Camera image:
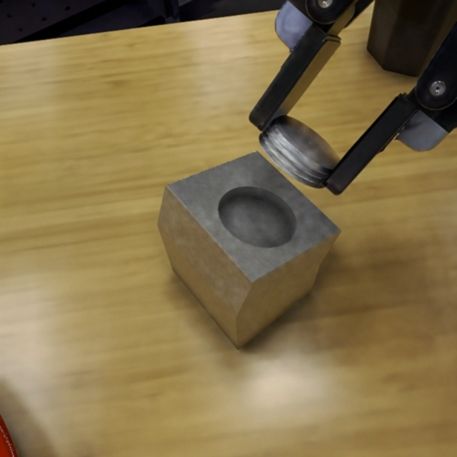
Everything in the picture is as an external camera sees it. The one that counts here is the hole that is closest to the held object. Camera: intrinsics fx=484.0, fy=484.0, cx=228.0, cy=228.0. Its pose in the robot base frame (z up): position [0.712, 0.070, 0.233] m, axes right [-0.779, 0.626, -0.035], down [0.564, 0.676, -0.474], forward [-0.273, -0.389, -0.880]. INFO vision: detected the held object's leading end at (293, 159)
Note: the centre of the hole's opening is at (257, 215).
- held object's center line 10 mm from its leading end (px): (310, 137)

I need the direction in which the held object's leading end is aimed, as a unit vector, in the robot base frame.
[0.65, -0.07, -0.76]

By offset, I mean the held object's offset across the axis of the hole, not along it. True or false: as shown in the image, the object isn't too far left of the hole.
True

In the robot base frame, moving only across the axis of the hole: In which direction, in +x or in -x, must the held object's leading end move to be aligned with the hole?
+x
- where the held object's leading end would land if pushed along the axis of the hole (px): (269, 212)
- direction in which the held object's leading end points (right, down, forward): [-0.52, 0.68, 0.52]
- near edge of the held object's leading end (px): (289, 176)

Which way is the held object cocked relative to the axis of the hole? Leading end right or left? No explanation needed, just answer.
left
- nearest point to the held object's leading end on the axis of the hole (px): (281, 161)

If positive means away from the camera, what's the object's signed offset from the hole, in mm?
+4.2 mm

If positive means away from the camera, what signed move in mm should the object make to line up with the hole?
-4.2 mm
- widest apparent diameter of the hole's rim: 82 px
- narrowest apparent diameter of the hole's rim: 57 px

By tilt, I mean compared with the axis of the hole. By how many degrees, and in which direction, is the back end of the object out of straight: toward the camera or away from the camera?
15°, away from the camera

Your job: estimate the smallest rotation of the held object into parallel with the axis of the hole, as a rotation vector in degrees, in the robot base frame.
[4, 20, 1]
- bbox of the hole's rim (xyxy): [218, 186, 296, 247]
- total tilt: 20°
